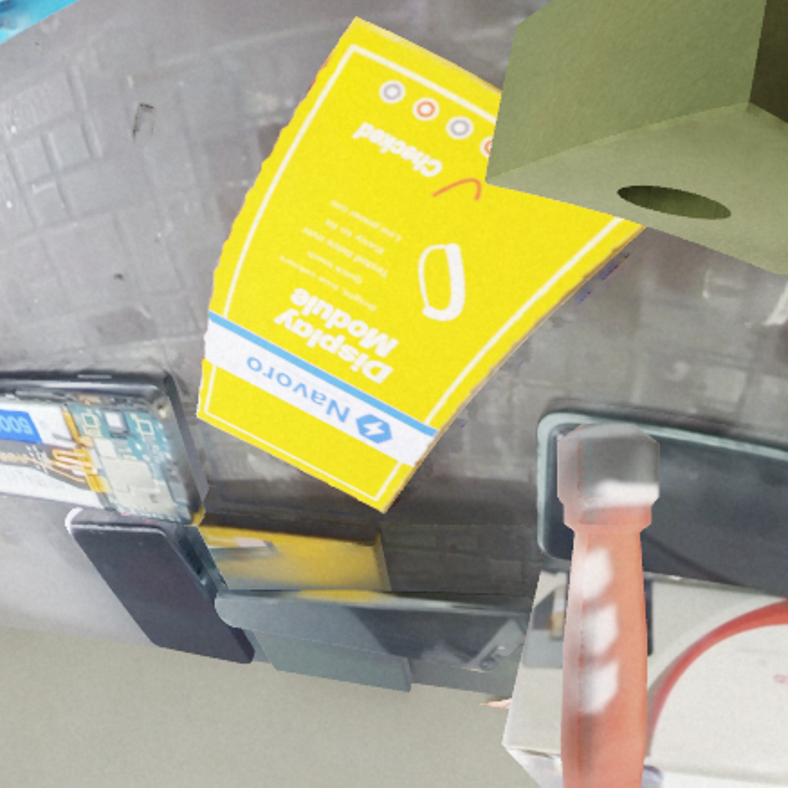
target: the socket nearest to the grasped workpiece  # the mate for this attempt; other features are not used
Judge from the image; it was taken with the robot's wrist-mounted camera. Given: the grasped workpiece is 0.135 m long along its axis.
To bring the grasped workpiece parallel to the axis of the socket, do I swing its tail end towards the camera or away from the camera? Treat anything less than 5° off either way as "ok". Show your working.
If it were straight, the grasped workpiece would be seen about 95° from end-on
It's seen about 84° from end-on
Its tail end leans 95 - 84 = 11° towards the camera, so its leading end points away from the camera
Answer: away
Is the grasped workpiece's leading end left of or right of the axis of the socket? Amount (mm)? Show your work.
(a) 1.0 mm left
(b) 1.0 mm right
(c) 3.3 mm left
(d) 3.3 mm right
Leading end at [608, 424], socket at [674, 202]
Gap along the axis ≈ 34.7 mm
Pushed straight in, it lands at [650, 204]
Its miss has a component of 24.0 px left
Scale that way ≈ 7.18 px/mm
Offset = 24.0 / 7.18 = 3.3 mm
Answer: c
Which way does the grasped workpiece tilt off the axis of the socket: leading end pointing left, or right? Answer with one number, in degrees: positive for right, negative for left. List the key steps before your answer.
Leading end at [608, 424]
50 mm back along its center line: [602, 741]
If it were straight, that would be at [557, 711]
The difference has a component of 49.1 px right
At about 5.89 px/mm, that's 49.1 / 5.89 = 8.3 mm
Its tail end leans asin(8.3 / 50) = 10° that way, so its leading end points left
Answer: -10
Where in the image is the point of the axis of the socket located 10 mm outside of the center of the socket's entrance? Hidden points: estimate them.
[662, 267]
